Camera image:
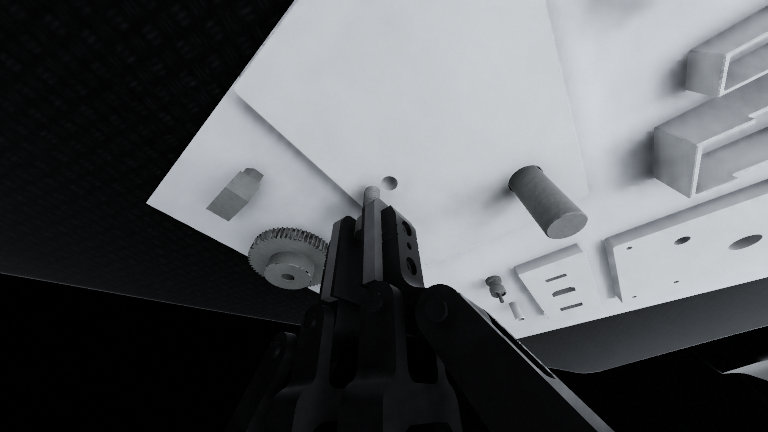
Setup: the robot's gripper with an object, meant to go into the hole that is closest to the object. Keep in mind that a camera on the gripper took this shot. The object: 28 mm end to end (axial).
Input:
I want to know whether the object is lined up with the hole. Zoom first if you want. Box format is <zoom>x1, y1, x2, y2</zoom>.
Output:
<zoom>340, 140, 440, 240</zoom>
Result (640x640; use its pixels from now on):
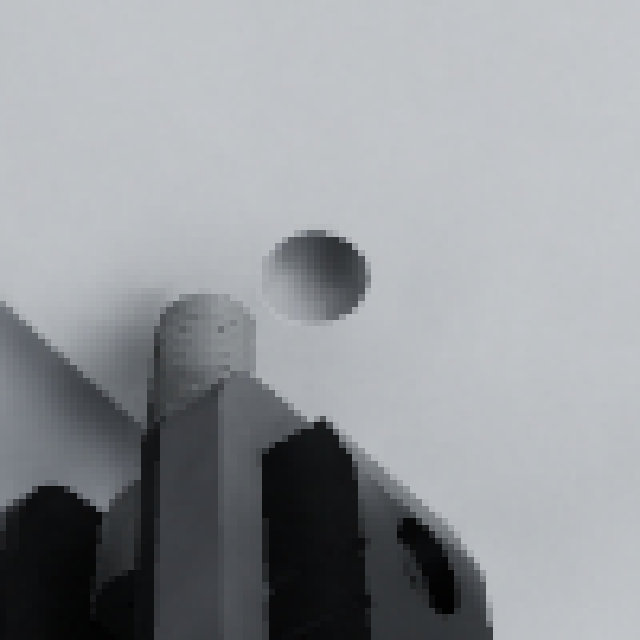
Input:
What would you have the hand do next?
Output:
Swing the object's back end 2 deg right and 9 deg to the near side, pivoting on its leading end. Shift the object 9 mm right and 1 mm to the near side. Then push it straight in.
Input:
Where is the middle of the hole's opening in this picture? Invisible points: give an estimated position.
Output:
[313, 280]
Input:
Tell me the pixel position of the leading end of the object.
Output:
[206, 328]
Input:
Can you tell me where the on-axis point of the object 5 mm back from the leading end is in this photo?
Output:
[202, 373]
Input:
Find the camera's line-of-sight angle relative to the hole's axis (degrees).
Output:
34 deg
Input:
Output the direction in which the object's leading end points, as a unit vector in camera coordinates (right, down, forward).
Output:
[0.03, -0.78, 0.63]
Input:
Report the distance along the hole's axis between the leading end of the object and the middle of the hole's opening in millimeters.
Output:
5 mm
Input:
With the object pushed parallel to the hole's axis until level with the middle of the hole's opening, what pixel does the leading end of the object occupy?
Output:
[208, 290]
